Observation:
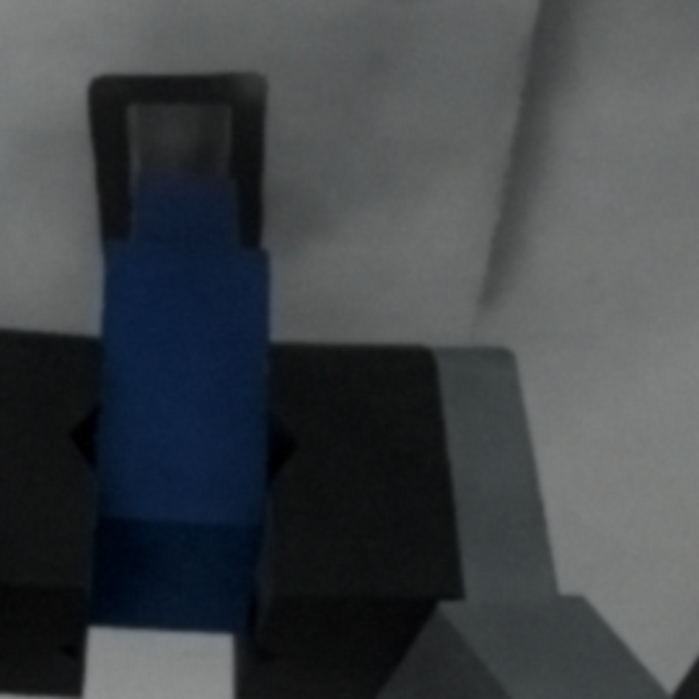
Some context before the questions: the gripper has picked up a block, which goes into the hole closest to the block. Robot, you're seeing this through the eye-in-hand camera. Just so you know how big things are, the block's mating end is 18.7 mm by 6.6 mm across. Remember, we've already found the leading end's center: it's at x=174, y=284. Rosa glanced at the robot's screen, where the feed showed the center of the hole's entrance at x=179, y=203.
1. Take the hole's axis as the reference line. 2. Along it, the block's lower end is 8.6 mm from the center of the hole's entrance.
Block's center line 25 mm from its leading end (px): x=171, y=558
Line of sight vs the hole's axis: 43.5 degrees
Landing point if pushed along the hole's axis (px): x=177, y=200
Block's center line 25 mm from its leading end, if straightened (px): x=164, y=596
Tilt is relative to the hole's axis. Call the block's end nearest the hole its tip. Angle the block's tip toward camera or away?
toward
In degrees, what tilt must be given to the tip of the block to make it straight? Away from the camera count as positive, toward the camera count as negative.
-9.2°
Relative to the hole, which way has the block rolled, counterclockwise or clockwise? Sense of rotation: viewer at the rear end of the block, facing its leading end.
Clockwise
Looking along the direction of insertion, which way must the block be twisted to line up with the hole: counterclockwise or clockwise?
counterclockwise
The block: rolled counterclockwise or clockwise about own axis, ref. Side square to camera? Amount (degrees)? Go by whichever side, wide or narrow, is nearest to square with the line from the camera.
Clockwise, 4.2 degrees
